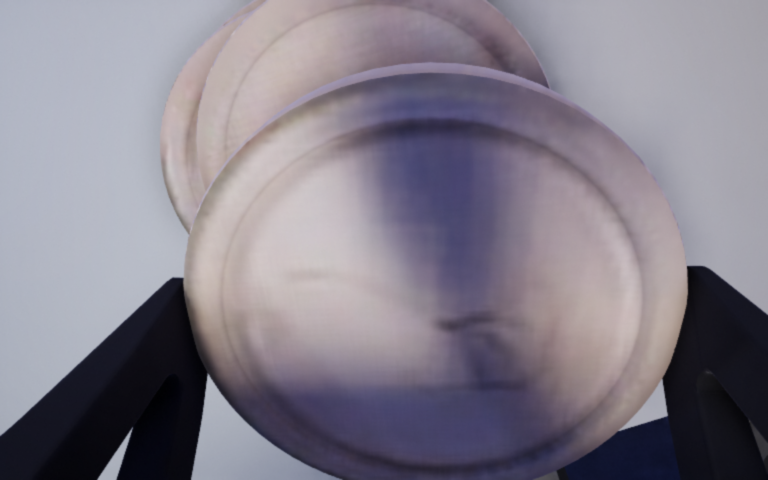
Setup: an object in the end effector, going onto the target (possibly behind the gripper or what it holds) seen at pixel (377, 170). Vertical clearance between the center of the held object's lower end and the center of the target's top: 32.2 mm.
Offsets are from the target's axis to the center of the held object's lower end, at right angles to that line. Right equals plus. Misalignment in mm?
8.2 mm
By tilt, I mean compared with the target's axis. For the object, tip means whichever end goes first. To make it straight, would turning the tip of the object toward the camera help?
Yes
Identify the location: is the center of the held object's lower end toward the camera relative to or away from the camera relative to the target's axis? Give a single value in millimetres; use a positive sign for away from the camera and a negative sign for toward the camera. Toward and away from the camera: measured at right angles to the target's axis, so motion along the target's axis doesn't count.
+11.7
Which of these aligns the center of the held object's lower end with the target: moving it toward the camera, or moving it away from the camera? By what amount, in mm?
toward, 11.7 mm
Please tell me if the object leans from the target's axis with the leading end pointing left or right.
right
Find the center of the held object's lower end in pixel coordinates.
[425, 299]
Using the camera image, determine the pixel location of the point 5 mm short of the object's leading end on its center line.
[425, 316]
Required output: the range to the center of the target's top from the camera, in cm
11.2 cm
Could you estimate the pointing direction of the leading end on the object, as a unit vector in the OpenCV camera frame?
[0.07, -0.44, 0.90]
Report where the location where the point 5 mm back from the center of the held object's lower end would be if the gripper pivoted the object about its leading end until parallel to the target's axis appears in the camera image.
[427, 317]
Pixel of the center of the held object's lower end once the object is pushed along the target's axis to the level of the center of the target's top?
[416, 215]
